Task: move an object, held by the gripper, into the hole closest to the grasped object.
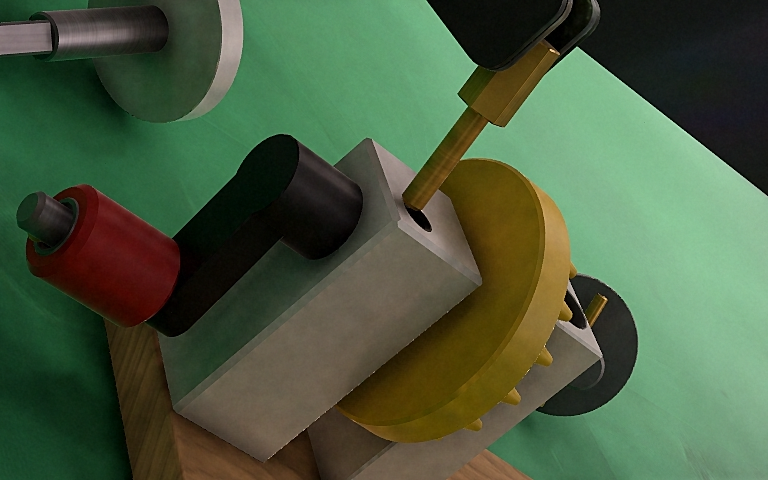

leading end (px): (409, 205)
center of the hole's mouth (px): (418, 216)
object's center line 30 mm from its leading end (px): (502, 82)
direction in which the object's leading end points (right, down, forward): [-0.59, 0.78, 0.21]
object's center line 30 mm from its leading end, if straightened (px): (524, 107)
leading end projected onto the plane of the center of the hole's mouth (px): (406, 208)

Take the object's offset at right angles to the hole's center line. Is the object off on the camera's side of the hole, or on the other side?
the camera's side

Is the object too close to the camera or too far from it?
Too close

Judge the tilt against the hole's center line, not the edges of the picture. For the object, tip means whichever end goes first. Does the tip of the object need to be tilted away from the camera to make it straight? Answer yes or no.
yes

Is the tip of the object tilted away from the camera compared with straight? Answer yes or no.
no

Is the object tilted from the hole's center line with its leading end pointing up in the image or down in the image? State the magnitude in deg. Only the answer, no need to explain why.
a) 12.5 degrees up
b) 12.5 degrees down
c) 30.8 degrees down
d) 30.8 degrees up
b

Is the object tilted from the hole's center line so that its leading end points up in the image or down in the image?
down
